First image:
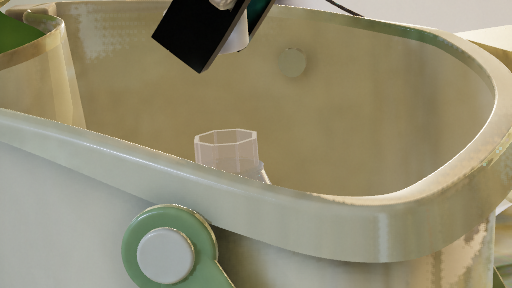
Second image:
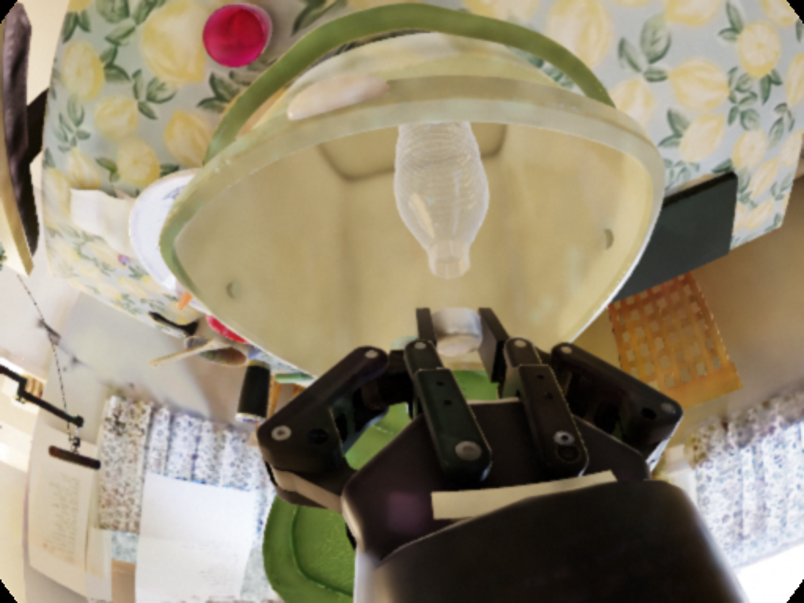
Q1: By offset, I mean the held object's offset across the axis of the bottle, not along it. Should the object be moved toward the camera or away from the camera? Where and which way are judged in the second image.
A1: toward the camera
